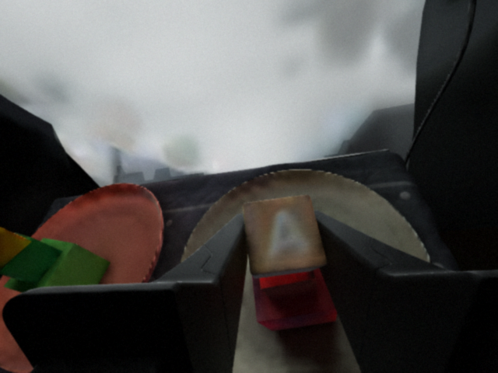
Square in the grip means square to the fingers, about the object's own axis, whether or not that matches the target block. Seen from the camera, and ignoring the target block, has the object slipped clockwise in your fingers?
No
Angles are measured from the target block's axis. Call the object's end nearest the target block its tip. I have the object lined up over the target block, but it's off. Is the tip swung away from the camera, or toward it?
Away from the camera.
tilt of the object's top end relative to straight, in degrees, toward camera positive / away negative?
+16°
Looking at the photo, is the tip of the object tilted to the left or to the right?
To the left.
